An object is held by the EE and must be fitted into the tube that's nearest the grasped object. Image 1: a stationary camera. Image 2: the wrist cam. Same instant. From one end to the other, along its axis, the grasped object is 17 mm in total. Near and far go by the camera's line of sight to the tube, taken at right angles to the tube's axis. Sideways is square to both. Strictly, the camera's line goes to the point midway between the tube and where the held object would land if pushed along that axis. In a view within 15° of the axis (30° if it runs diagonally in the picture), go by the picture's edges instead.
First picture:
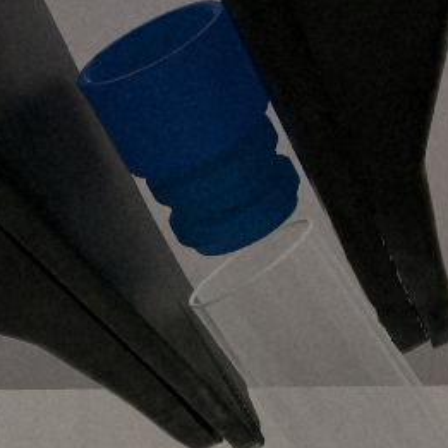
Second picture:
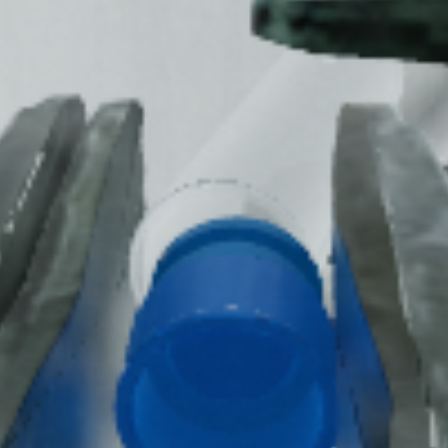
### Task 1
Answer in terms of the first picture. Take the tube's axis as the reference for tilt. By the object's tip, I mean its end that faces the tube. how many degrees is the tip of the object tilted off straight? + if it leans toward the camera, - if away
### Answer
-11°

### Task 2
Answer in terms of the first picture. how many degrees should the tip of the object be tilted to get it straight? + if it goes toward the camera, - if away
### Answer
+11°

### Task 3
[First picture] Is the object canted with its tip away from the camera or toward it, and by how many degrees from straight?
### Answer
Tip away from the camera, 11°

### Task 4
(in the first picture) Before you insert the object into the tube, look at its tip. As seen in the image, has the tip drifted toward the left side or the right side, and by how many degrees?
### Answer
The left side, 6 degrees

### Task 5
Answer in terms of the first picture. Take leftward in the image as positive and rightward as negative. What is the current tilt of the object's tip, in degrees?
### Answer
6°

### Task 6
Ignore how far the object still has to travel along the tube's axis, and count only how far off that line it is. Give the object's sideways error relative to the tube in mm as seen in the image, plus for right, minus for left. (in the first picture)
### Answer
+1.6 mm

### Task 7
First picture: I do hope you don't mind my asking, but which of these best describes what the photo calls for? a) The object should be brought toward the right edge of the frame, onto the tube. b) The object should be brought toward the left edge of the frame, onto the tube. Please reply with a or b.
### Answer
b
